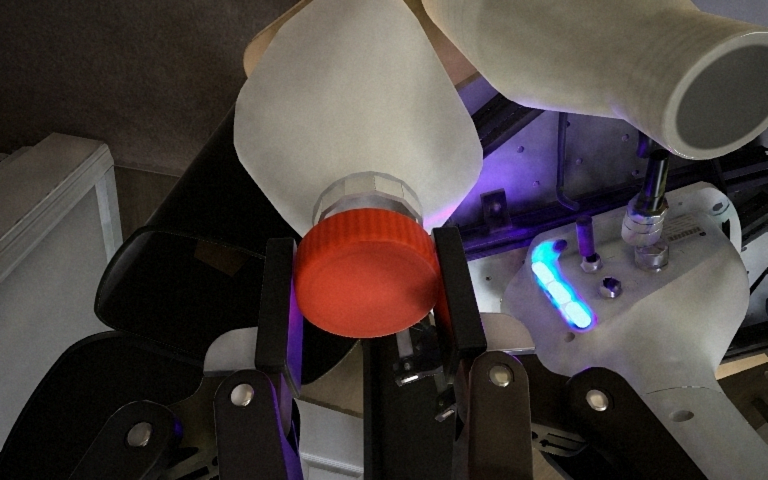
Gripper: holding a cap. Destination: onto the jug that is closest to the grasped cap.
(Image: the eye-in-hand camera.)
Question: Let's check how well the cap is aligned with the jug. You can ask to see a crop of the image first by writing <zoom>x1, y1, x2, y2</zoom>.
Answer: <zoom>250, 130, 490, 370</zoom>
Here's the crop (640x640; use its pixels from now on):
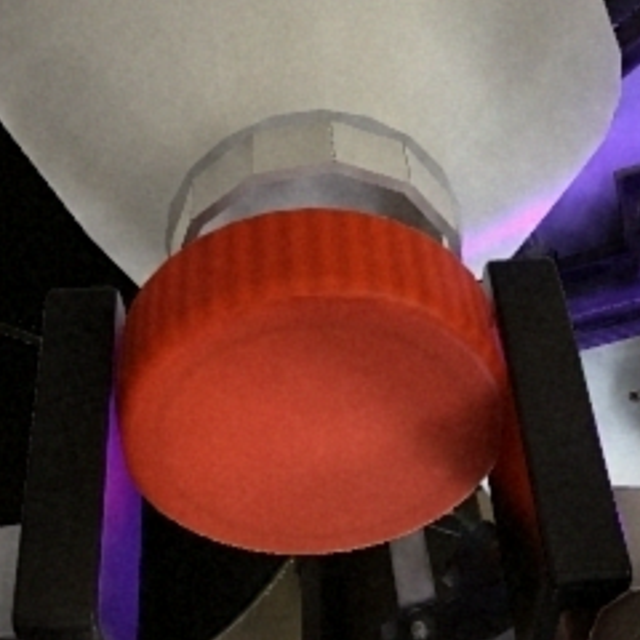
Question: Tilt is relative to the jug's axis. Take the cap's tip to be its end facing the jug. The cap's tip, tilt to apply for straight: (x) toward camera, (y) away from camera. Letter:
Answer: y
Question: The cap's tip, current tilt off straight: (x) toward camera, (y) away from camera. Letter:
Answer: x
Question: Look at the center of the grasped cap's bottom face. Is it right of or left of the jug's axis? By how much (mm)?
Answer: left, 1.6 mm
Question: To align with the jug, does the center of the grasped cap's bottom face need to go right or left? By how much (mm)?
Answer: right, 1.6 mm
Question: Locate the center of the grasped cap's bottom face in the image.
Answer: (309, 349)
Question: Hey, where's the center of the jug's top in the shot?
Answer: (320, 292)
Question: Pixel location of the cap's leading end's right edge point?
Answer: (493, 335)
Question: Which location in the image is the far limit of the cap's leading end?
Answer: (317, 469)
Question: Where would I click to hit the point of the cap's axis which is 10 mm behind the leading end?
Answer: (314, 418)
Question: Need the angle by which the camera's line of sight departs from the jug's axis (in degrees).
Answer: 36°
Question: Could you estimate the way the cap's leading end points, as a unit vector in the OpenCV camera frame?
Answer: [-0.08, -0.66, 0.75]
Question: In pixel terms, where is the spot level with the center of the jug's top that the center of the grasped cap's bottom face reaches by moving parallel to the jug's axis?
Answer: (306, 293)
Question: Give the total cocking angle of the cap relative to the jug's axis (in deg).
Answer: 5°
